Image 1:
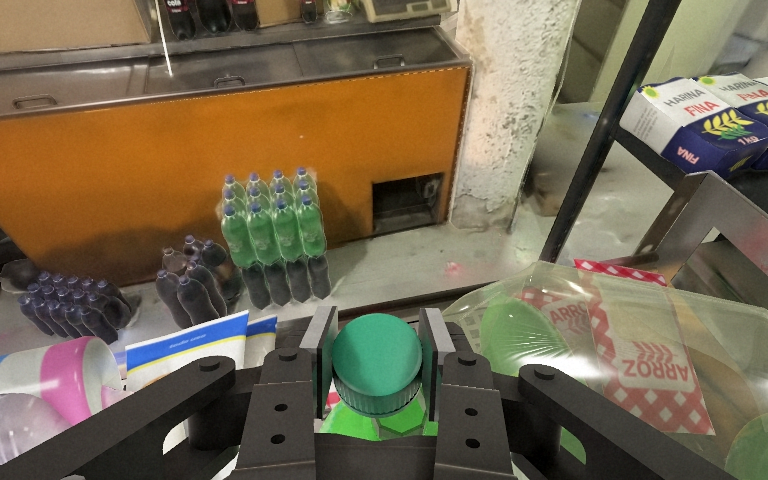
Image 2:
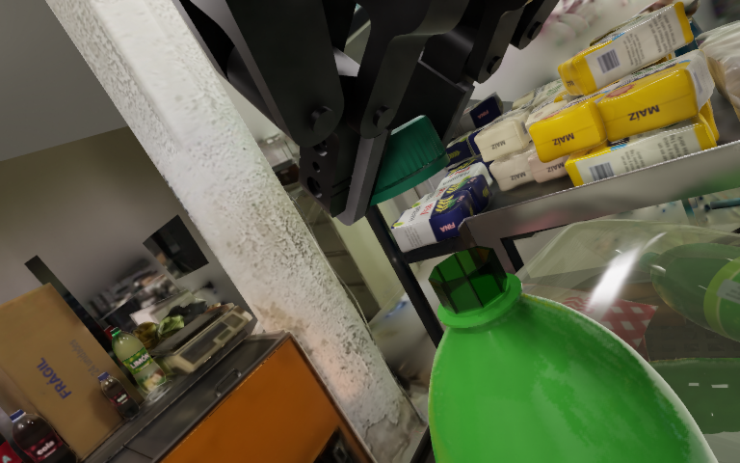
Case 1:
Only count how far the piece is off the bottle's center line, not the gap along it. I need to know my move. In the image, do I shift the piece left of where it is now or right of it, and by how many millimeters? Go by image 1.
Right of it, 9.1 mm
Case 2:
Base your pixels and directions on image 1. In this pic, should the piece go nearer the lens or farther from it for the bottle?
Farther
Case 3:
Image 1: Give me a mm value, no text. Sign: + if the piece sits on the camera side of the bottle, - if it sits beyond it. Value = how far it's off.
5.0
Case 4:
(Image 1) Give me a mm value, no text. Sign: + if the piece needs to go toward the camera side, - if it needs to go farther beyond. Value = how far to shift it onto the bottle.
-5.0
